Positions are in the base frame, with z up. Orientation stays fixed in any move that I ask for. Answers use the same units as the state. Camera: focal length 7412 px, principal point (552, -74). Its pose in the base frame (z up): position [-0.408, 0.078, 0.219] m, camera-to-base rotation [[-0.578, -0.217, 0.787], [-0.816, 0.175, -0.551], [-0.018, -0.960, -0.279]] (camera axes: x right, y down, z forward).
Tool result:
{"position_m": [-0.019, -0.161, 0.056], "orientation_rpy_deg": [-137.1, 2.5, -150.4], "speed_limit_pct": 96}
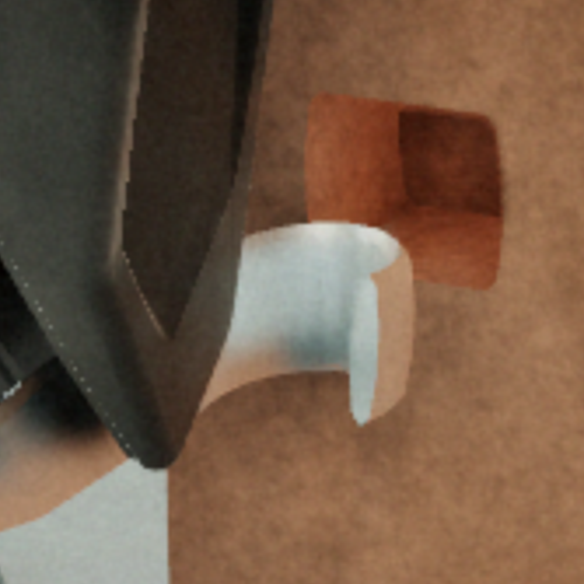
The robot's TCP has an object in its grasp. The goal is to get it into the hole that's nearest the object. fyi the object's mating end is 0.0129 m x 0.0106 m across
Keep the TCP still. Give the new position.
[-0.019, -0.161, 0.056]
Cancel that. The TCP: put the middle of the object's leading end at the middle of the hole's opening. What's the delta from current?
[-0.001, -0.003, 0.007]
